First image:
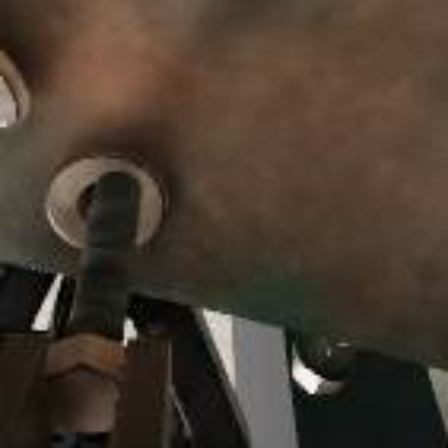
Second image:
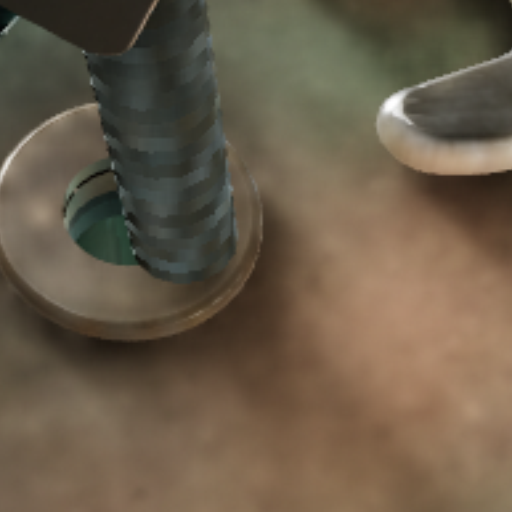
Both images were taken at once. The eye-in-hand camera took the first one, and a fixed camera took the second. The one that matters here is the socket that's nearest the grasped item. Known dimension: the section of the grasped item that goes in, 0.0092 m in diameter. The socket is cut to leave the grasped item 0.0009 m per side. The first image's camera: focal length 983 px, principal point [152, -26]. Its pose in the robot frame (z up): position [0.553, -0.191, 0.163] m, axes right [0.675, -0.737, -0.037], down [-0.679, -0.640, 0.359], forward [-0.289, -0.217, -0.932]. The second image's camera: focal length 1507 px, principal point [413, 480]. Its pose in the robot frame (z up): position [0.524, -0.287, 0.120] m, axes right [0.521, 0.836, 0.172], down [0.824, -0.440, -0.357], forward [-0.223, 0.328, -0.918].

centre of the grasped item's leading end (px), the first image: [119, 186]
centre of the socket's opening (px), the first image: [105, 205]
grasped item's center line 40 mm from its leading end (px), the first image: [90, 366]
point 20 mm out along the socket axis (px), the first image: [96, 271]
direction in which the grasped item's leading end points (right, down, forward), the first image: [0.08, -0.51, 0.86]
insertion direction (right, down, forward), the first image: [0.04, -0.36, 0.93]
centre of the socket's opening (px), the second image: [127, 210]
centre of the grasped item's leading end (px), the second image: [185, 244]
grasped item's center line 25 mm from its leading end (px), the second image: [147, 39]
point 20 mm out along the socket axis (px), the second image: [126, 73]
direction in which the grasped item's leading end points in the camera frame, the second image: [-0.03, 0.44, 0.90]
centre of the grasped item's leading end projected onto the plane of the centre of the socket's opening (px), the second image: [184, 260]
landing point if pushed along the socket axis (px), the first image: [120, 178]
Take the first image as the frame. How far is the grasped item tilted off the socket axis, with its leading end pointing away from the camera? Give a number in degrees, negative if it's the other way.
-10
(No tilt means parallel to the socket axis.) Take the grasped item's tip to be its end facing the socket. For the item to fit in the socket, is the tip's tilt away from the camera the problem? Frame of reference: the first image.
No
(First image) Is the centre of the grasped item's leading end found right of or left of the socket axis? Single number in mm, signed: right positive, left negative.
2.1
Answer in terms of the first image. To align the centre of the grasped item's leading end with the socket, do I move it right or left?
left
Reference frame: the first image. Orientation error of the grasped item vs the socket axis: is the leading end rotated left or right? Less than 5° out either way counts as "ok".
ok
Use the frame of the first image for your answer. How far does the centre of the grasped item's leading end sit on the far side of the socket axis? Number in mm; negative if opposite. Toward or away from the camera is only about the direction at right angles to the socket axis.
-6.6
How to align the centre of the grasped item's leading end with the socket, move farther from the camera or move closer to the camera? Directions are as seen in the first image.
farther
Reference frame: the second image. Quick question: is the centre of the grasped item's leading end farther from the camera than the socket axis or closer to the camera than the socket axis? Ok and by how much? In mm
closer, 4.7 mm
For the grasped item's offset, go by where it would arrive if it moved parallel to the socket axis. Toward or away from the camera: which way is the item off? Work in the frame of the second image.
Toward the camera
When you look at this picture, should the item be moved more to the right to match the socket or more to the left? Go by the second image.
left
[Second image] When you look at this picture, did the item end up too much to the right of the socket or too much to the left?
right
